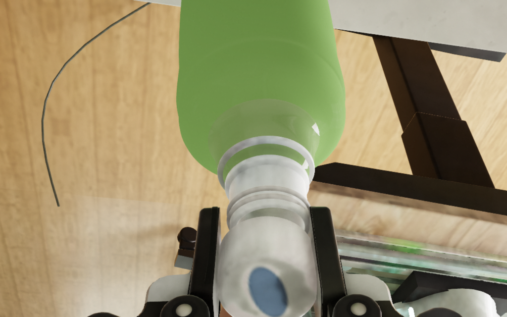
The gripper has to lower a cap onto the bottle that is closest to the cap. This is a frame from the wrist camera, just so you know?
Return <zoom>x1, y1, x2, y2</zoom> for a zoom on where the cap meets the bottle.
<zoom>190, 157, 350, 317</zoom>
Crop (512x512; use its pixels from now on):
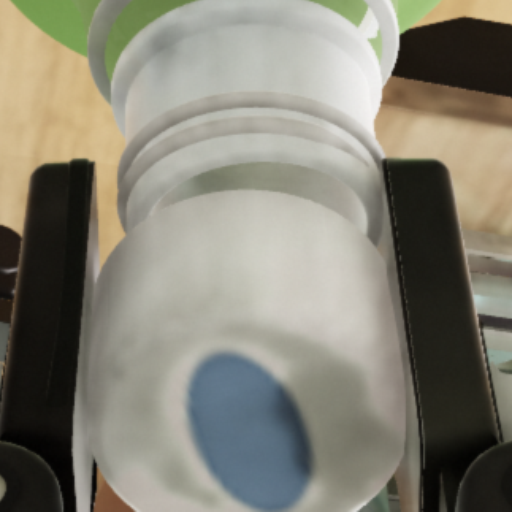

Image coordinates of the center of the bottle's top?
(256, 234)

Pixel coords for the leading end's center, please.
(243, 312)

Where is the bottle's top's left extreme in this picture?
(125, 242)

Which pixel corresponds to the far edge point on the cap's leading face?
(250, 425)

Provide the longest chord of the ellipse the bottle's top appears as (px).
261 px

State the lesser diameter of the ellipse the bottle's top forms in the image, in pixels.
158 px

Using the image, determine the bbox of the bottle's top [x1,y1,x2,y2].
[126, 151, 387, 309]

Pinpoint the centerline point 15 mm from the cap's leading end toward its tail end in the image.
(248, 419)

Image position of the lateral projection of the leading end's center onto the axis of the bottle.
(259, 284)

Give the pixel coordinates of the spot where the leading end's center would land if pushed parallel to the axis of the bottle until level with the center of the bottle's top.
(240, 262)

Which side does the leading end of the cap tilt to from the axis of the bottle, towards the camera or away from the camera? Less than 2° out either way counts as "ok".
Away

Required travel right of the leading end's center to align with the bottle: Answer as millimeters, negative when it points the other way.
2

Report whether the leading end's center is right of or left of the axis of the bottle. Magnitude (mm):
Left, 2 mm

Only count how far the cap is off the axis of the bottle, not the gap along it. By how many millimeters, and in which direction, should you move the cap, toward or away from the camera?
4 mm toward the camera

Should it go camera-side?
Yes.
